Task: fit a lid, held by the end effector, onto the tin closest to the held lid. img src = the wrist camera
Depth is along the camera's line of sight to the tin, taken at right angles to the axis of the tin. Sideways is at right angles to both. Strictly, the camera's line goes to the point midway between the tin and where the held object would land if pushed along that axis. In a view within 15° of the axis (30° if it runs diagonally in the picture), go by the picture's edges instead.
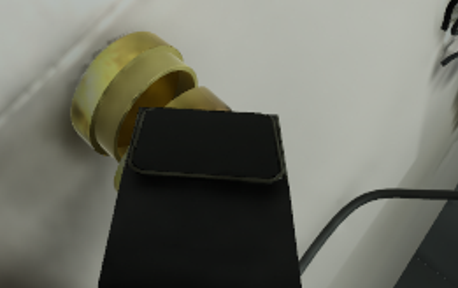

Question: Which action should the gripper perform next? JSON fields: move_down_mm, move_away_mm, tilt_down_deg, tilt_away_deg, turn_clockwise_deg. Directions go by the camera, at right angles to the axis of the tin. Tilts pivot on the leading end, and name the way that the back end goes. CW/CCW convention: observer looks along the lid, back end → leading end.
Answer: {"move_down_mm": -3.0, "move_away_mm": -0.1, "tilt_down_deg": -4, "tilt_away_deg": -7, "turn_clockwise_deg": 0}
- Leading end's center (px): (165, 140)
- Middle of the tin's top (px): (158, 116)
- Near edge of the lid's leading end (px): (145, 125)
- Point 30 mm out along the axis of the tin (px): (261, 203)
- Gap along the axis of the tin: 5.0 mm
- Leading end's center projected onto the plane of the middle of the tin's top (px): (150, 127)
